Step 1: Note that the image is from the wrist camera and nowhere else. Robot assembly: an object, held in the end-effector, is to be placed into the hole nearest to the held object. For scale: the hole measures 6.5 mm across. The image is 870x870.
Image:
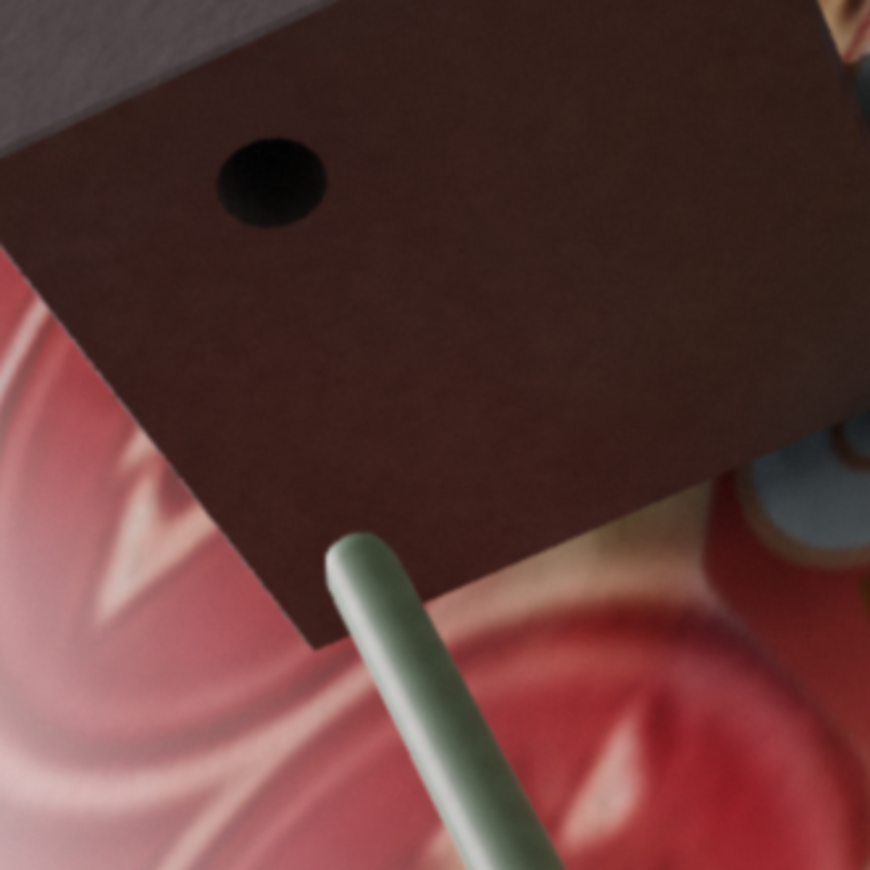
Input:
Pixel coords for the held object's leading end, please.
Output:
(350, 548)
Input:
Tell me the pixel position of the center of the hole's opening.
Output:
(272, 183)
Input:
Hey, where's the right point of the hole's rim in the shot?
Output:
(327, 172)
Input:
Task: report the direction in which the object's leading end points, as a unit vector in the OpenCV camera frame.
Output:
[-0.42, -0.73, 0.54]
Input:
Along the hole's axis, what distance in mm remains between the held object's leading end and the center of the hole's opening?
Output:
33.8 mm
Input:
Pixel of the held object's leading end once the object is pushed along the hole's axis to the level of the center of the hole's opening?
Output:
(254, 138)
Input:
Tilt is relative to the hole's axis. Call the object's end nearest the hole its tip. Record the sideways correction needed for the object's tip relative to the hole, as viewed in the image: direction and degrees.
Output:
Right, 10°
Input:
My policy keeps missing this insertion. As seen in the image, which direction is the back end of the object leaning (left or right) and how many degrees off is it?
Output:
Right, 10 degrees
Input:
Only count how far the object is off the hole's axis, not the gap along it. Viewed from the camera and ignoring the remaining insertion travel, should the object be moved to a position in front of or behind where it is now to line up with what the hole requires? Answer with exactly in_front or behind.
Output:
behind
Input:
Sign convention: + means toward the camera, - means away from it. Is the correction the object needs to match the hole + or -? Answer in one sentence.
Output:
The correction is -.
